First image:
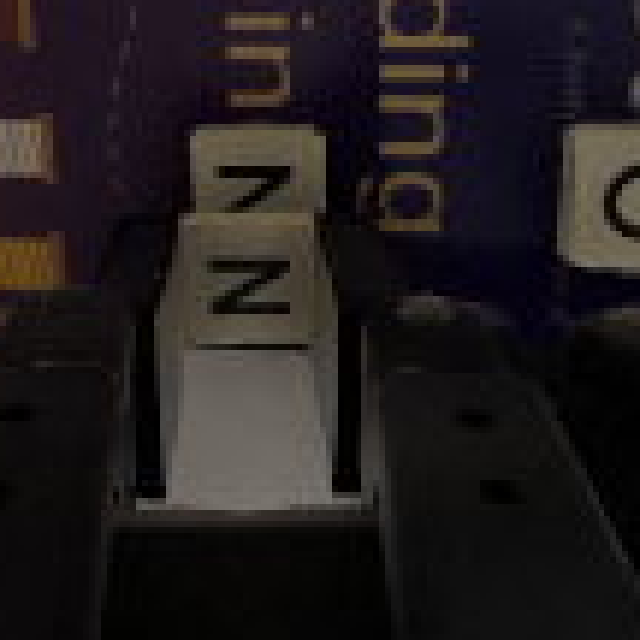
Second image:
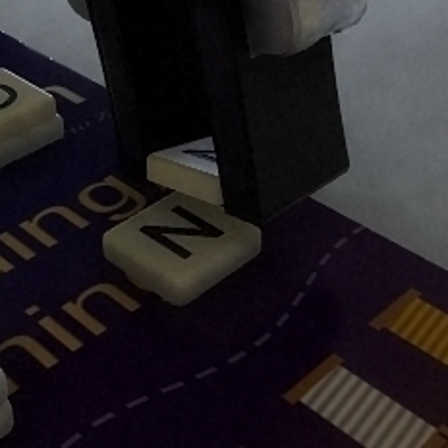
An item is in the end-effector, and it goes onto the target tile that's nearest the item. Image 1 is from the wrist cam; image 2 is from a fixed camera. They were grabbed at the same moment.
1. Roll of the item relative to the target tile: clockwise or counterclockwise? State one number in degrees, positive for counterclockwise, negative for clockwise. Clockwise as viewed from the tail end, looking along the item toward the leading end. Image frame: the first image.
-3
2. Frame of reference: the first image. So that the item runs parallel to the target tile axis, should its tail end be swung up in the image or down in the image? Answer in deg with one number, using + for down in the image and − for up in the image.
-10
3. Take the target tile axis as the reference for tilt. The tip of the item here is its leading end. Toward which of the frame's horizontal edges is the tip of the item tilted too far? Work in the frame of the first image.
Toward the top edge
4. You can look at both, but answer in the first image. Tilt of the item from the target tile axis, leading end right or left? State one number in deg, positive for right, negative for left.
-12
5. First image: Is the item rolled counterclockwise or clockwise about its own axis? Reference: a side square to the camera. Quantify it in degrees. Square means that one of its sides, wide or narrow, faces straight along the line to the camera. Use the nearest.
1° clockwise
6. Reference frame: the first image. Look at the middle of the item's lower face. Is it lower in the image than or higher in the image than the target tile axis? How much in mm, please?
9.8 mm lower
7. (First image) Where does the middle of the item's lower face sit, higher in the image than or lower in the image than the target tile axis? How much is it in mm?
9.8 mm lower
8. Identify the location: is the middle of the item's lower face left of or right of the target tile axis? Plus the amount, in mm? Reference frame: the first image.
0.1 mm right
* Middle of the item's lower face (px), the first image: [249, 272]
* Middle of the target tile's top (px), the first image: [255, 196]
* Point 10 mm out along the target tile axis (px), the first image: [241, 214]
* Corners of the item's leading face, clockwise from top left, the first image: [179, 211], [318, 211], [314, 328], [183, 330]
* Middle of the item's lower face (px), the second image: [224, 177]
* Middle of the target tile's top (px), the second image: [181, 230]
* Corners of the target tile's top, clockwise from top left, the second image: [97, 233], [185, 181], [266, 228], [178, 288]
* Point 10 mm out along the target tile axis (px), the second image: [179, 179]
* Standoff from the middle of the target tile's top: 5.4 mm
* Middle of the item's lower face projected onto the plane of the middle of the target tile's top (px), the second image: [225, 204]
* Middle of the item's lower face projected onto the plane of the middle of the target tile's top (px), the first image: [256, 260]
